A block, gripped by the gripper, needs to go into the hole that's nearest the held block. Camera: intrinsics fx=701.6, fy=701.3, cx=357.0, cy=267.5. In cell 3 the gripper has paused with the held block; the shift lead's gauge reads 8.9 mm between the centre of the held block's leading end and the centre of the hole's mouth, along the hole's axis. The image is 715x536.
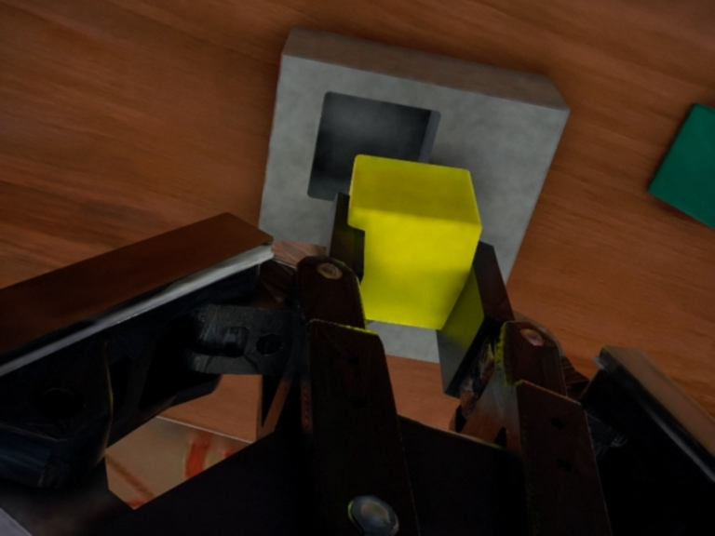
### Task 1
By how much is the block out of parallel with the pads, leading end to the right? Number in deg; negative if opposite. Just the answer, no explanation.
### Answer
-1
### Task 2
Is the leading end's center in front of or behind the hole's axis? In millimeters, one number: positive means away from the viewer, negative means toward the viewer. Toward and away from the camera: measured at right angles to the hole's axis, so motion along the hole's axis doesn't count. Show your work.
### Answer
Leading end at (402, 211), hole at (371, 155)
Gap along the axis ≈ 8.9 mm
Pushed straight in, it lands at (401, 195)
Its miss has a component of 40.9 px away from the viewer
Scale that way ≈ 3.45 px/mm
Offset = 40.9 / 3.45 = 11.9 mm
So: 11.9
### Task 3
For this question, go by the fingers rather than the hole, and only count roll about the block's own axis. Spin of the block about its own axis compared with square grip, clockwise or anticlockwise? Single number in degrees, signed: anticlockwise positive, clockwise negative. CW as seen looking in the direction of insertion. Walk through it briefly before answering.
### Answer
Across its leading end, its midline runs from (347, 202) to (457, 219)
Square in the fingers, that would run from (350, 193) to (453, 228)
So it's rolled about 11° anticlockwise
So: 11
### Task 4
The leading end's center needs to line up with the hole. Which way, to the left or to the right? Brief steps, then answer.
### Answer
Leading end at (402, 211), hole at (371, 155)
Gap along the axis ≈ 8.9 mm
Pushed straight in, it lands at (401, 195)
Its miss has a component of 28.6 px to the right
Scale that way ≈ 3.78 px/mm
Offset = 28.6 / 3.78 = 7.6 mm
So: left
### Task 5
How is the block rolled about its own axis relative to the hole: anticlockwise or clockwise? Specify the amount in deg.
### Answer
2° anticlockwise
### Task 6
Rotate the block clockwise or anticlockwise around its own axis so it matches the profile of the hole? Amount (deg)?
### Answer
2° clockwise
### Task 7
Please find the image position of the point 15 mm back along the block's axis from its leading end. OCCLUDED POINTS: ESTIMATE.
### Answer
(403, 240)
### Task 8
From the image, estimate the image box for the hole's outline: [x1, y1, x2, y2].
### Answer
[306, 89, 442, 216]
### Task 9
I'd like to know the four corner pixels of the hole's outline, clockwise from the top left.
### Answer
(325, 89), (442, 112), (414, 216), (306, 196)
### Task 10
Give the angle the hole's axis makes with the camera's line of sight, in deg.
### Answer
23
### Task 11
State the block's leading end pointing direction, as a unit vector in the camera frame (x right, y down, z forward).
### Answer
[0.04, -0.53, 0.84]
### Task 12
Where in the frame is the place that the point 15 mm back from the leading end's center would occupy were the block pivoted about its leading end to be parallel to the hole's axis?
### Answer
(404, 239)
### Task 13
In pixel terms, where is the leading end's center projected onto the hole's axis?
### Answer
(371, 170)
